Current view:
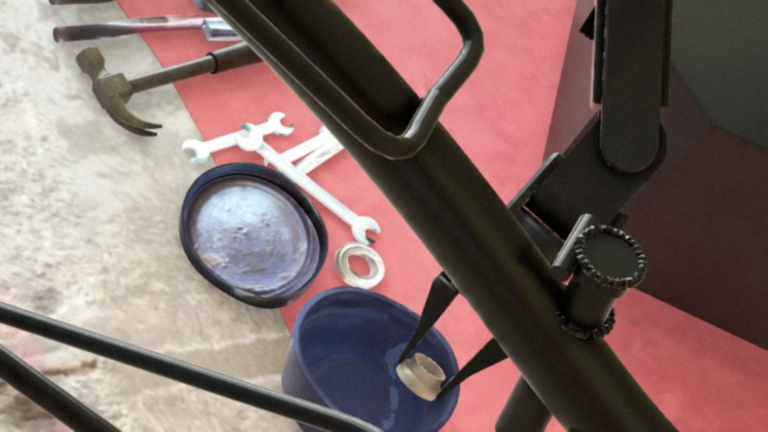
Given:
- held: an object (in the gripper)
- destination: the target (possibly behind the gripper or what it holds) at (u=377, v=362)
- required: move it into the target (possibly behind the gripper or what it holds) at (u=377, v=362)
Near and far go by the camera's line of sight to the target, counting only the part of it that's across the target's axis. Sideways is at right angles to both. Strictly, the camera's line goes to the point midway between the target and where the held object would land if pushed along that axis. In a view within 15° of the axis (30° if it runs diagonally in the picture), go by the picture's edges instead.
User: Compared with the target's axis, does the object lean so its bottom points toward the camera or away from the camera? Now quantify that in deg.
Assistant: Toward, 30°
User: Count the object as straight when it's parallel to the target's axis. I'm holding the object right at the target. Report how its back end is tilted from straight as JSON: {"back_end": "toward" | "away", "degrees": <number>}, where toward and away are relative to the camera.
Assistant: {"back_end": "away", "degrees": 30}
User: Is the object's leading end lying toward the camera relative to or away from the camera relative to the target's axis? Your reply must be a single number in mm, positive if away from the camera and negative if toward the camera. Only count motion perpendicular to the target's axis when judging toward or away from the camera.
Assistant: -9
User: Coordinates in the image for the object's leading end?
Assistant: [415, 383]
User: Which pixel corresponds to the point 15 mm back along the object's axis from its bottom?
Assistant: [427, 369]
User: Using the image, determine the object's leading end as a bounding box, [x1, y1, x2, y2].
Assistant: [396, 365, 434, 400]
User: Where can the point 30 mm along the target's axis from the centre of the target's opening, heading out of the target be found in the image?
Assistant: [393, 342]
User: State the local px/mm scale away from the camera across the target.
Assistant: 1.0
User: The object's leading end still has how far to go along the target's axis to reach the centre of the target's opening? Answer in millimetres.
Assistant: 20 mm
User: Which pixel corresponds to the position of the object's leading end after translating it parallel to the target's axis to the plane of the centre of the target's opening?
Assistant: [404, 396]
